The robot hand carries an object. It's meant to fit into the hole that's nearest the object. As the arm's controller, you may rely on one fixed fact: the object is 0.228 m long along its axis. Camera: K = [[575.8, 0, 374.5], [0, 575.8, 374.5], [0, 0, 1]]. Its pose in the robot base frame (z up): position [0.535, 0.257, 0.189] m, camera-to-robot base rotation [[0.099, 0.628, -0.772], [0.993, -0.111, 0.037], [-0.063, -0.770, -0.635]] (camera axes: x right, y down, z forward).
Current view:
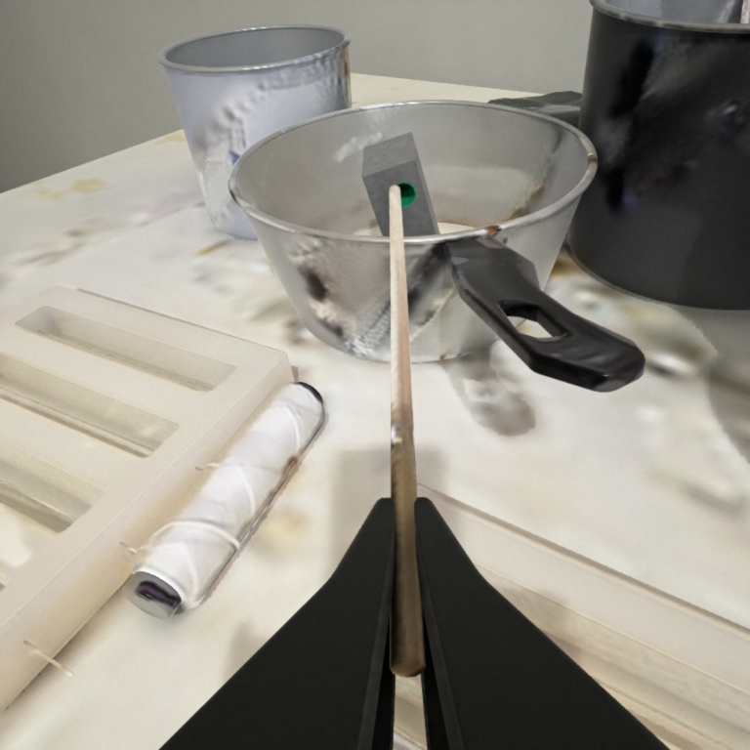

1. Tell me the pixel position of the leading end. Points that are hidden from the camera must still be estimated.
(394, 190)
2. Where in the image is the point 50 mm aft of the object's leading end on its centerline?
(395, 228)
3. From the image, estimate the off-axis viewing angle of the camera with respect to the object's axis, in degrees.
17°
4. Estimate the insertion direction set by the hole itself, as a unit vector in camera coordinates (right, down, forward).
[0.01, -0.64, 0.77]
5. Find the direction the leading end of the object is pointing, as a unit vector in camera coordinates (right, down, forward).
[0.02, -0.57, 0.82]
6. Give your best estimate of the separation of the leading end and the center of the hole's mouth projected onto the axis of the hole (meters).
0.0044 m
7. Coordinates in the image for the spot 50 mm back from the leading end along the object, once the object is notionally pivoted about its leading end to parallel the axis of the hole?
(396, 238)
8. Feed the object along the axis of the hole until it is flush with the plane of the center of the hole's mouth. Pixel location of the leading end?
(394, 186)
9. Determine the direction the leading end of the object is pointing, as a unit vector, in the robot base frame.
[-0.99, 0.11, -0.08]
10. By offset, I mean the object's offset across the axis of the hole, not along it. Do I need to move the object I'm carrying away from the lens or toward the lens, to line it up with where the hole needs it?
I need to move it away from the lens.
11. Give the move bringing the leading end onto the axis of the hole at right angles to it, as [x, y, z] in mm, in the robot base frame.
[0.5, 4.3, -4.1]
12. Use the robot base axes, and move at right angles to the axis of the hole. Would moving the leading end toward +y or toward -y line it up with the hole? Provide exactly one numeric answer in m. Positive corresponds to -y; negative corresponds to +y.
-0.0043
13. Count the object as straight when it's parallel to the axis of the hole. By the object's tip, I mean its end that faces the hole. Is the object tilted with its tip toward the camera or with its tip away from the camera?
It's tilted 5° with its tip away from the camera.
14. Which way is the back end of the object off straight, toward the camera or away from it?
Toward the camera, by 5°.
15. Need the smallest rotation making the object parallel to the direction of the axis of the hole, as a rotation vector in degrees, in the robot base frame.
[1, 5, 0]
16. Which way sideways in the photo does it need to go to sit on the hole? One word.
right
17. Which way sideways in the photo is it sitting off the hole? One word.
left
